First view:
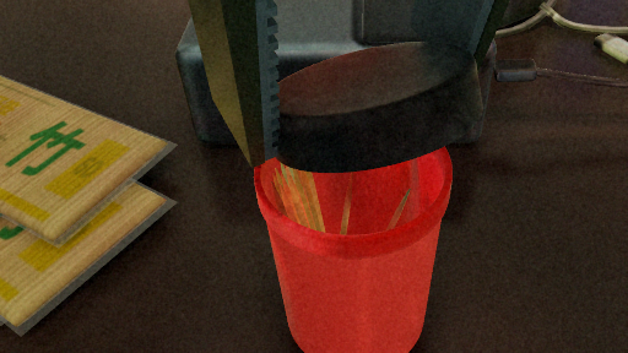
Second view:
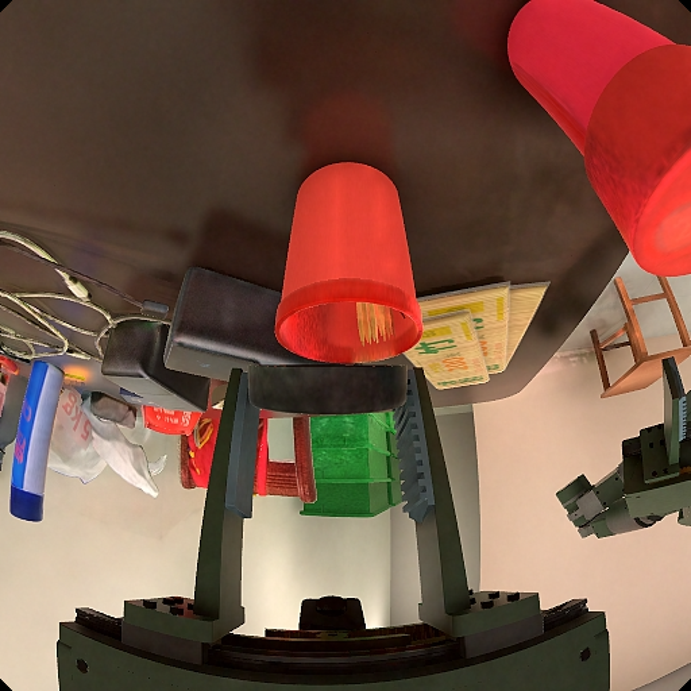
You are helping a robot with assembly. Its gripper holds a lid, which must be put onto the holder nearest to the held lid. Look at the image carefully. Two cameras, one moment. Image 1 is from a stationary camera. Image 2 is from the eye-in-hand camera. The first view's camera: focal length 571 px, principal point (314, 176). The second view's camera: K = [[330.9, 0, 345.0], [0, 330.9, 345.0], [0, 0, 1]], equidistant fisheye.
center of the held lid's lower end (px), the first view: (373, 122)
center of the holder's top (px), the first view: (351, 163)
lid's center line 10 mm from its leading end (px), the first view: (365, 84)
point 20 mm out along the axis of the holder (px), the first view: (350, 100)
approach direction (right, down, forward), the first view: [0.06, 0.72, 0.69]
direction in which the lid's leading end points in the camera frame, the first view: [0.24, 0.88, 0.42]
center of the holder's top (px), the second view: (349, 338)
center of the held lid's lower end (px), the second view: (327, 365)
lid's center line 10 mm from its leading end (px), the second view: (327, 395)
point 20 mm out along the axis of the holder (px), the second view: (349, 395)
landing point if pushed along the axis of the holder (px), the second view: (328, 338)
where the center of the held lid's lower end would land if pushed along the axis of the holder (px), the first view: (373, 152)

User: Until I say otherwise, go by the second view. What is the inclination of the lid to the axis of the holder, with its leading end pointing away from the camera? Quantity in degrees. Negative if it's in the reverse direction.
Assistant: -20.7

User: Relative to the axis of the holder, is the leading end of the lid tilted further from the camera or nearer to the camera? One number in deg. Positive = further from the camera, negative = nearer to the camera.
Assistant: -20.7

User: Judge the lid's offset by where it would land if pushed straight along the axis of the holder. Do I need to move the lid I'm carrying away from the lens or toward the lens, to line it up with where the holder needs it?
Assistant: I need to move it toward the lens.

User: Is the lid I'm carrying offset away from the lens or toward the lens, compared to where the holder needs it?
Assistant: It's offset away from the lens.
